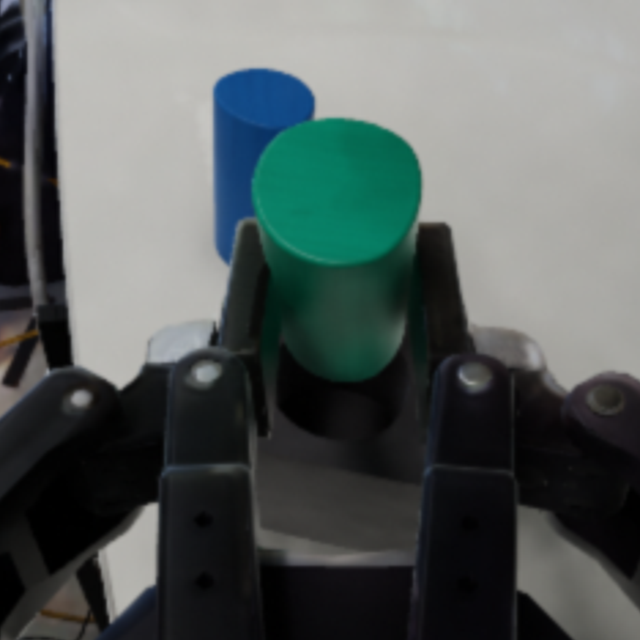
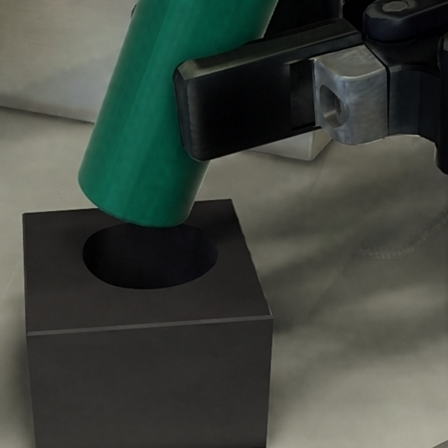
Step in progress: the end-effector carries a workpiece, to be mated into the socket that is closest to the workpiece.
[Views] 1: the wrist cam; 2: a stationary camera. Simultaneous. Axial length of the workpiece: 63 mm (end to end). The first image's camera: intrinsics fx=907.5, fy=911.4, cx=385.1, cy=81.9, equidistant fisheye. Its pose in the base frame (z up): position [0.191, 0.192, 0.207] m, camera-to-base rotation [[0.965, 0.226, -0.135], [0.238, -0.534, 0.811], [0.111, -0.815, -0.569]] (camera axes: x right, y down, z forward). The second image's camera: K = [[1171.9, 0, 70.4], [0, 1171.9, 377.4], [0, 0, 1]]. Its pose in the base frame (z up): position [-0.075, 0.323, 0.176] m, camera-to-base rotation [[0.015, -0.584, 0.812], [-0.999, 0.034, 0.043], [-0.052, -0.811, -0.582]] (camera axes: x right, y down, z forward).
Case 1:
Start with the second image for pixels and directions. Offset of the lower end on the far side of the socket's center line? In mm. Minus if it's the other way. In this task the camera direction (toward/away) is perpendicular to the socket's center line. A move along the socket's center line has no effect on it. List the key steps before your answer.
The second image: lower end at [131, 196], socket at [148, 252]
The first image: lower end at [344, 322], socket at [340, 379]
Let g be the gap along the axis, d the offset away from the second image's camera, and s the offset to the right in the second image
s ≈ -3.8 mm
In the second image it looks 13.0 mm out along the axis: 0.87 g + 0.5 d = 13.0
In the first image it looks -0.8 mm across the axis (right is positive): 0.98 d - 0.2 s = -0.8
Solving: g = 15.9 mm, d = -1.6 mm
Answer: -1.6
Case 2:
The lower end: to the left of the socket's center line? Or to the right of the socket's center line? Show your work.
Lower end at [131, 196], socket at [148, 252]
Gap along the axis ≈ 15.8 mm
Pushed straight in, it lands at [133, 256]
Its miss has a component of 16.0 px left
Scale that way ≈ 4.21 px/mm
Offset = 16.0 / 4.21 = 3.8 mm
Answer: Left
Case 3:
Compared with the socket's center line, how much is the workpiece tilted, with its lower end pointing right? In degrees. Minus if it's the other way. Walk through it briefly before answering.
Lower end at [131, 196]
30 mm back along its center line: [177, 76]
If it were straight, that would be at [128, 70]
The difference has a component of 48.6 px right
At about 4.66 px/mm, that's 48.6 / 4.66 = 10.4 mm
Its tail end leans asin(10.4 / 30) = 20° that way, so its lower end points left
Answer: -20
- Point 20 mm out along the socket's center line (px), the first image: [347, 324]
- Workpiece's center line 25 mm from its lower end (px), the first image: [342, 278]
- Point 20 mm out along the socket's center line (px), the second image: [147, 176]
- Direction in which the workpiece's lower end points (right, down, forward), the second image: [-0.30, 0.77, 0.56]
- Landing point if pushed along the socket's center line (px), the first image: [338, 365]
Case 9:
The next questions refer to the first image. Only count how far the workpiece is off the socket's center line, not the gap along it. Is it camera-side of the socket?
No.
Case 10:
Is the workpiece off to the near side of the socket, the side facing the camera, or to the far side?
far
